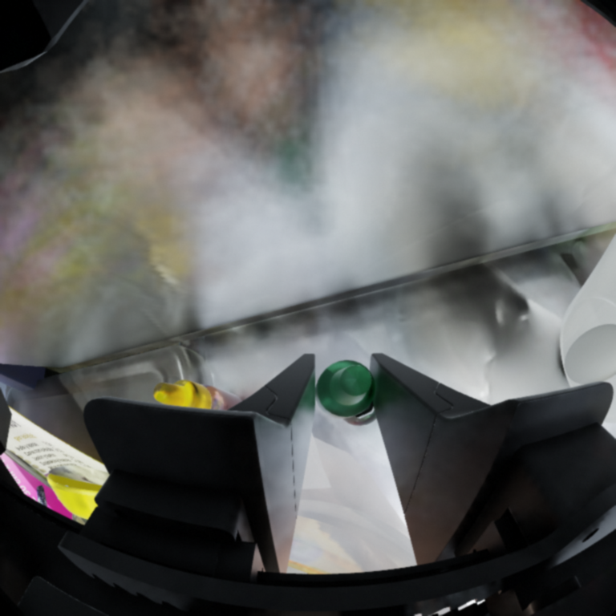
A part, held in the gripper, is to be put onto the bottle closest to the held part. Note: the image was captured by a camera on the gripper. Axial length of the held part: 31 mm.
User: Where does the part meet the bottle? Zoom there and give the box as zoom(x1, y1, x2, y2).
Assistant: zoom(260, 350, 390, 480)
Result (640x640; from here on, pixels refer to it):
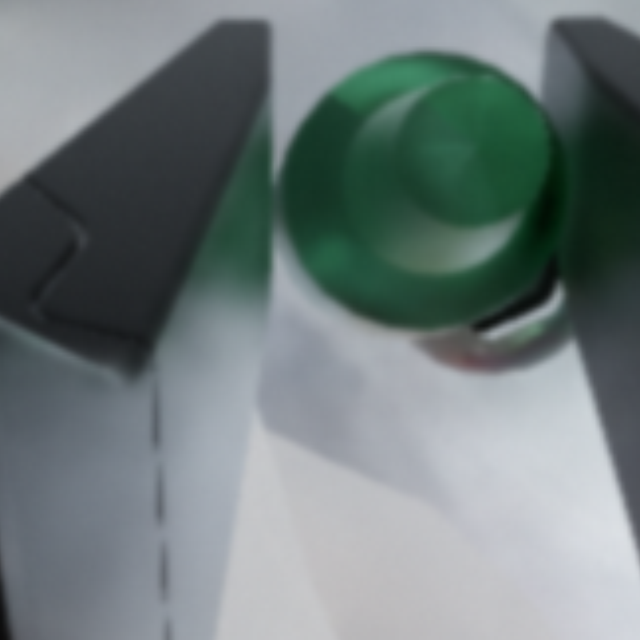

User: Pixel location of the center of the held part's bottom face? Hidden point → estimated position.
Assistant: (403, 209)

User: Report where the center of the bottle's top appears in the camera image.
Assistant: (479, 237)

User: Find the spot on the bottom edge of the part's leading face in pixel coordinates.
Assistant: (406, 342)

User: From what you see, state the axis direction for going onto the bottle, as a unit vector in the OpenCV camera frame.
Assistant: [0.26, 0.39, 0.88]

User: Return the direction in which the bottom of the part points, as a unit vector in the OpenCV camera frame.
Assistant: [0.02, 0.40, 0.92]

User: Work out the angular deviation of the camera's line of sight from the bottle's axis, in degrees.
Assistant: 8 degrees

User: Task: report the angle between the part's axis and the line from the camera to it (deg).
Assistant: 9 degrees

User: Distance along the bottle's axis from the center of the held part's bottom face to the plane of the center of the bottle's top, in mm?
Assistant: Can't tell exactly when looking along the axis: roughly 0 to 13 mm. A side view would settle it.

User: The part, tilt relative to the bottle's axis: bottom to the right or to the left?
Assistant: Left

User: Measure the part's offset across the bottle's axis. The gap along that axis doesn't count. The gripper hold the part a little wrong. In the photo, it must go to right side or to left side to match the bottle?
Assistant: Right side

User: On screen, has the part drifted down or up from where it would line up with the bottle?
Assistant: Up

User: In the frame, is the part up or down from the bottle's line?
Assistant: It's up from the line in the frame.

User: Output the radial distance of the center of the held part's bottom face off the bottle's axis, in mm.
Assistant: 4.7 mm
